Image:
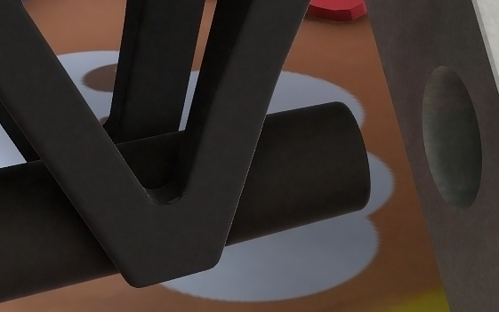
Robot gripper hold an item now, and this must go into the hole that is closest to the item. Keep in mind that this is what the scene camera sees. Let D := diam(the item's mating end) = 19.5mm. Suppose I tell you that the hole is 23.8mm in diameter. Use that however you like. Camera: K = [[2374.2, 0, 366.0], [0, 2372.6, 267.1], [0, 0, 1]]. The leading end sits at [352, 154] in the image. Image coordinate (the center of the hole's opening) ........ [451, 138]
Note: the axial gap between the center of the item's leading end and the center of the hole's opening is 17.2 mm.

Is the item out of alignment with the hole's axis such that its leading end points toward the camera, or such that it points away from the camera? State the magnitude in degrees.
4° toward
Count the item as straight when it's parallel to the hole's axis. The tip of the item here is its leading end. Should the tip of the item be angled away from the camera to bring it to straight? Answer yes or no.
yes
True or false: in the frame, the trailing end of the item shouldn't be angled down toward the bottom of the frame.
True
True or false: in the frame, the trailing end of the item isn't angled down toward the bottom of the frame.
False
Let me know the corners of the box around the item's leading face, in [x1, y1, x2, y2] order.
[332, 100, 372, 209]
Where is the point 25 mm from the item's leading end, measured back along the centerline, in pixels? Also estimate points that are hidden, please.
[204, 188]
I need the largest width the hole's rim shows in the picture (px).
146
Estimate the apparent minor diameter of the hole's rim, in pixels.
56
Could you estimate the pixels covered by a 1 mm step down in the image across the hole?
6.2
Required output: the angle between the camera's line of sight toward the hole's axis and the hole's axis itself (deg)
67
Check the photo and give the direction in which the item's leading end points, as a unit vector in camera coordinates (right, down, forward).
[0.93, -0.23, 0.28]
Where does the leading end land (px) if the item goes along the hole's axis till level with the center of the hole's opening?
[450, 140]
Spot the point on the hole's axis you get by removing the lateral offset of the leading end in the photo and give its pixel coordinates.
[352, 153]
